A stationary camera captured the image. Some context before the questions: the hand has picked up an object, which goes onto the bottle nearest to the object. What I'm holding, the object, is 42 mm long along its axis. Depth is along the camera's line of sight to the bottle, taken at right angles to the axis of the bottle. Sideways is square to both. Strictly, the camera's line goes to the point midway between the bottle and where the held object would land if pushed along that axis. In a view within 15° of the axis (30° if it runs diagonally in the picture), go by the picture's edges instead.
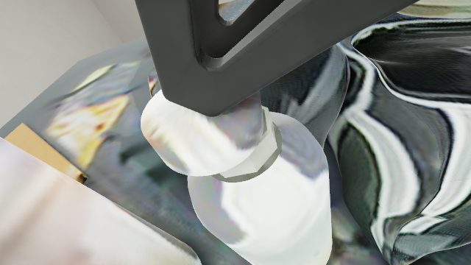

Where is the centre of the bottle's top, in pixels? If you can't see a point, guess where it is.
[231, 127]

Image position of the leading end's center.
[210, 130]

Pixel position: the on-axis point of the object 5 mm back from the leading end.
[206, 120]

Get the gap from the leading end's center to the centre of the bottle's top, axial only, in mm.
5.8

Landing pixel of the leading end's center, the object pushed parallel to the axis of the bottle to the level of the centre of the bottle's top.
[217, 140]

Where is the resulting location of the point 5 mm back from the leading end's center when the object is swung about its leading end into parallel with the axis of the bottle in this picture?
[204, 120]

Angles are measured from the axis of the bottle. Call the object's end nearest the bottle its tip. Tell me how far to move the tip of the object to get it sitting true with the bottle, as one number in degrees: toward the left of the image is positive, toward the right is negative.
-7°

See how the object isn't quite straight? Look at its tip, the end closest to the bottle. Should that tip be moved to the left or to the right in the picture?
Right

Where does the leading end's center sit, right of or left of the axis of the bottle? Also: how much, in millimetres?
7.1 mm left

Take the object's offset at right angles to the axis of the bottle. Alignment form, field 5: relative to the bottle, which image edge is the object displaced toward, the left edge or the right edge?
Left edge

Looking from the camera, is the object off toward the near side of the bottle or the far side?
Near side

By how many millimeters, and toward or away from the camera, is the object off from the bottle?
2.5 mm toward the camera.

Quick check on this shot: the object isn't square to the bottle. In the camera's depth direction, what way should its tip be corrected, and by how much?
Toward the camera, 5°

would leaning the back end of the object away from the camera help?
yes

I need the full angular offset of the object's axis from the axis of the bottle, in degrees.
9
